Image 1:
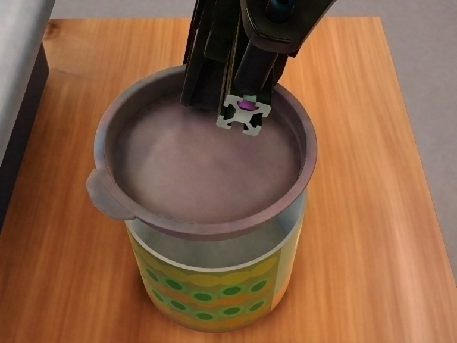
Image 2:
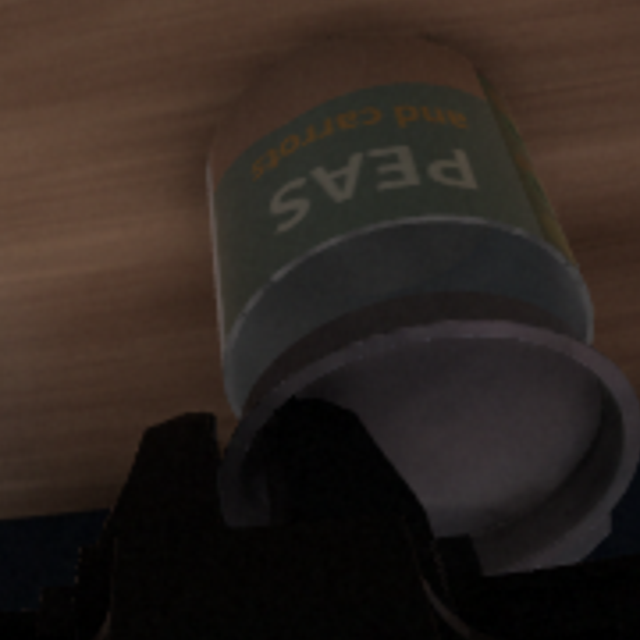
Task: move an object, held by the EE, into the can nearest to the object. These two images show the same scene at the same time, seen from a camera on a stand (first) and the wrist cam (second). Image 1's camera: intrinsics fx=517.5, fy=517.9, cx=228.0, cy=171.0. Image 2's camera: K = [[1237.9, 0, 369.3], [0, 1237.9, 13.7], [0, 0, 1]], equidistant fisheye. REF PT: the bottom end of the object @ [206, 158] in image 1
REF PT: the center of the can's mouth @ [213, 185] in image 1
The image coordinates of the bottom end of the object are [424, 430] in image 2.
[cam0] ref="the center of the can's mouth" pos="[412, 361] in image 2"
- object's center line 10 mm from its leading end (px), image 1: [206, 138]
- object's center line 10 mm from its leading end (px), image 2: [435, 476]
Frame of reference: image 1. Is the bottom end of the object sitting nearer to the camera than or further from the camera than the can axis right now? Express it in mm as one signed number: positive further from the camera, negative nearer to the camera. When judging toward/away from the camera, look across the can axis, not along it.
1
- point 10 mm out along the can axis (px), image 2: [423, 404]
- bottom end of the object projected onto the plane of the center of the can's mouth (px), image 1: [208, 184]
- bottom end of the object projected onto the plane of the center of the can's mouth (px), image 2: [408, 369]
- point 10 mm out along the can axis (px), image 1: [212, 168]
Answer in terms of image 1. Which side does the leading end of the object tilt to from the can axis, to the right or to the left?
left
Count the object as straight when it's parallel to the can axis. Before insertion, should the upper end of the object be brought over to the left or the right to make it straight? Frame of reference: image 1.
left
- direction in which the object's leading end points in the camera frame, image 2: [-0.14, -0.47, 0.87]
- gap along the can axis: 14 mm
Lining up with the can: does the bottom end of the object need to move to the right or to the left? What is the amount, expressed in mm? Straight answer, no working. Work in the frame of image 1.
right, 2 mm
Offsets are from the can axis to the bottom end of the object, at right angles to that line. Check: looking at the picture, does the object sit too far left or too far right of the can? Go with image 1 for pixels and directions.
Too far left
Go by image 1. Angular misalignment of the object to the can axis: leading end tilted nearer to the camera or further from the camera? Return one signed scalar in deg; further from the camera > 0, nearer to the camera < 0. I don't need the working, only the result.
0
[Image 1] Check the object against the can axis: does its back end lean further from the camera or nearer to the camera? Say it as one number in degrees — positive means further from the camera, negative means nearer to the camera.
0
